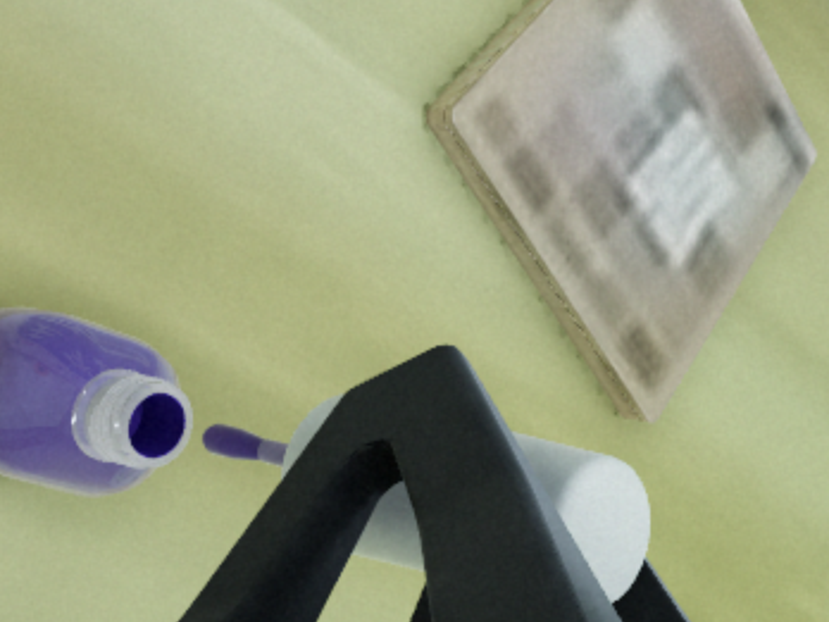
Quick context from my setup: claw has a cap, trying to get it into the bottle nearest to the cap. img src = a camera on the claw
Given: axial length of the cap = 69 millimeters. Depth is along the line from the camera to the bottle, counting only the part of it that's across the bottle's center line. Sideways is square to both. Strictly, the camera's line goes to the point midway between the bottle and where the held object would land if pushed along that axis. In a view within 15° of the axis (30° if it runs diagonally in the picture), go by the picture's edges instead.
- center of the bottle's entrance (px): (157, 425)
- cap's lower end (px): (211, 437)
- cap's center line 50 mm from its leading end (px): (473, 501)
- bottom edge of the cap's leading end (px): (207, 453)
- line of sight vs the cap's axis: 34°
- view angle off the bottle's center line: 31°
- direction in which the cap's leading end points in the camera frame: [-0.70, 0.06, 0.71]
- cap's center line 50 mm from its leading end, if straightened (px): (473, 501)
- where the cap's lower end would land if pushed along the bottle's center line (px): (119, 414)
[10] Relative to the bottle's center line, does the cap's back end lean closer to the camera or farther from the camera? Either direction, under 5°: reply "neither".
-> neither
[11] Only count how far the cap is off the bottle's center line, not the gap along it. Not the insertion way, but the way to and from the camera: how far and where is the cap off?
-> 6 mm too close to the camera
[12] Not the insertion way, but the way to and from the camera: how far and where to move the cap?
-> 6 mm farther from the camera
